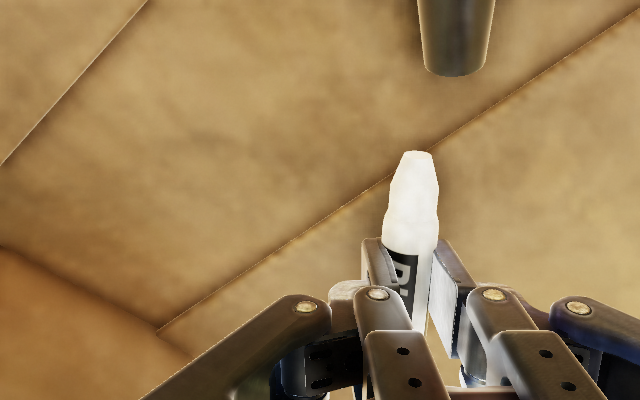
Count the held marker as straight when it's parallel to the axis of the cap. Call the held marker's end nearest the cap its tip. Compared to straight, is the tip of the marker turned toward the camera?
No
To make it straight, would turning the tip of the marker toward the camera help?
Yes
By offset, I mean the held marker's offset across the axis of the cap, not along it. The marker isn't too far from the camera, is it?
No, it isn't.
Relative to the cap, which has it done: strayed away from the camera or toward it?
toward
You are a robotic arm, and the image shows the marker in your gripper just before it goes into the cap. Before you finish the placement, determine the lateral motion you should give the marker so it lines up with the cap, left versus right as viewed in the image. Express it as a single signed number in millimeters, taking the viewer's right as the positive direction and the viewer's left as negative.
+9.8 mm
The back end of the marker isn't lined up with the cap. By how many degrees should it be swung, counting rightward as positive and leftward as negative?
+6°
